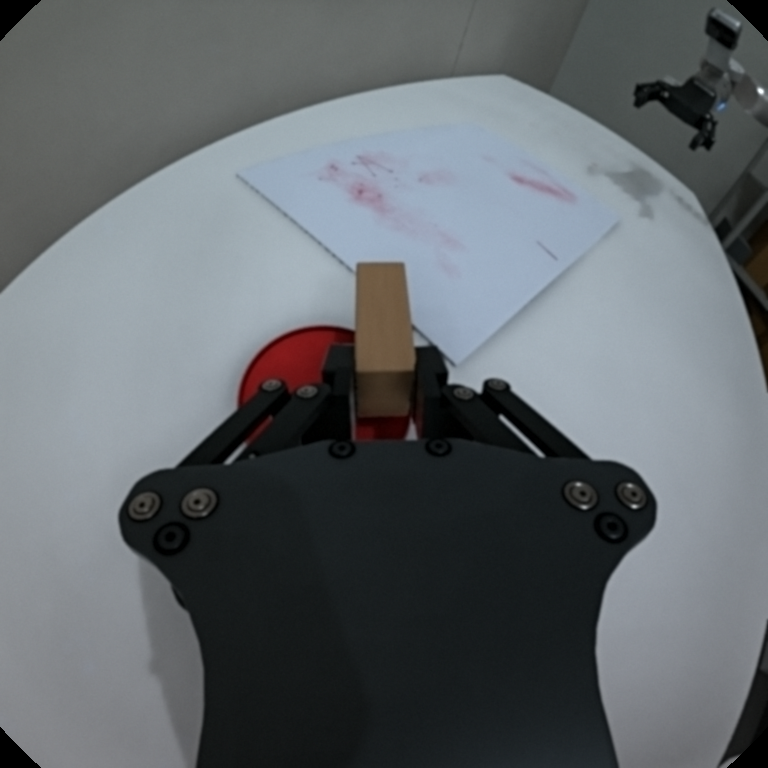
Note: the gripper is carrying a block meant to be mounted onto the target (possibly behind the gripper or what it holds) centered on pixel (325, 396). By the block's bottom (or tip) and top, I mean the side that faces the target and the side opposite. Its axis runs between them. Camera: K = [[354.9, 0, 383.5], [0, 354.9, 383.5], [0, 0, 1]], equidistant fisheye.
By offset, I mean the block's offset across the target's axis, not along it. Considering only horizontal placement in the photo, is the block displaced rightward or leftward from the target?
It's displaced rightward.
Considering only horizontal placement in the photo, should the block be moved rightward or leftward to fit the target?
It should be moved leftward.
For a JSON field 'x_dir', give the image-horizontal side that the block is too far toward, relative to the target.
right
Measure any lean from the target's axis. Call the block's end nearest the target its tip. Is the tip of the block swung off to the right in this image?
Yes.
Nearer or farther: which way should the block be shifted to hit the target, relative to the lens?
Nearer
